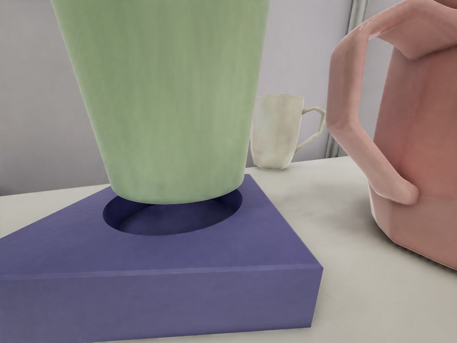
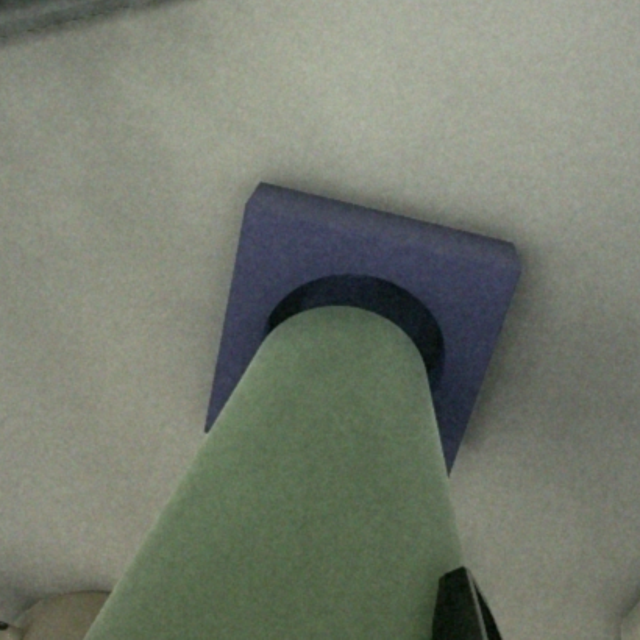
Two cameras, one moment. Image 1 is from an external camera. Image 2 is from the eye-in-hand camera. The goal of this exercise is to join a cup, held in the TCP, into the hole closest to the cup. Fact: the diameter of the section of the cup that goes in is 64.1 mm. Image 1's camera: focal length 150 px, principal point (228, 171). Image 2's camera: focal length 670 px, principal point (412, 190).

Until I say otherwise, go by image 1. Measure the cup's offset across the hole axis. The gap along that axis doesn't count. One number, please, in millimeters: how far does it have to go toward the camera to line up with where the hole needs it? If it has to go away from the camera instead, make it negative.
-3.4 mm
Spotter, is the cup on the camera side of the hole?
Yes
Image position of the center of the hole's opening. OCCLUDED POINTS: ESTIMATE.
(181, 195)
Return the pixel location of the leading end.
(185, 180)
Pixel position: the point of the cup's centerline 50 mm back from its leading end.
(180, 73)
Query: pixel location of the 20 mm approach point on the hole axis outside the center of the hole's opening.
(179, 160)
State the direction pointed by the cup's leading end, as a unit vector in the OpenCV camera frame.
[-0.02, 0.97, 0.24]
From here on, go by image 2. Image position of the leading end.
(340, 378)
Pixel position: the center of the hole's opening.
(352, 356)
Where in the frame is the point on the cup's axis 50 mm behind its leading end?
(321, 485)
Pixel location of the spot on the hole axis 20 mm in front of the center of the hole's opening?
(347, 391)
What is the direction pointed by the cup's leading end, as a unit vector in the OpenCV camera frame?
[0.01, -0.35, 0.94]
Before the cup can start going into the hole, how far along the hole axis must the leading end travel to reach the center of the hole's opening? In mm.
9.9 mm
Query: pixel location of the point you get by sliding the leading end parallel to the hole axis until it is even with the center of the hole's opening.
(343, 361)
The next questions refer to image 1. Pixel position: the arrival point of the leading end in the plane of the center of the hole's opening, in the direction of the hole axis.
(185, 197)
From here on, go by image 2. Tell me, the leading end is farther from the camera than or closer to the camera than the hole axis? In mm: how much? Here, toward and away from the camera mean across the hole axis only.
Farther, 2.8 mm
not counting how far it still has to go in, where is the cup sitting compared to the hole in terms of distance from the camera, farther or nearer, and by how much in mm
farther, 2.8 mm
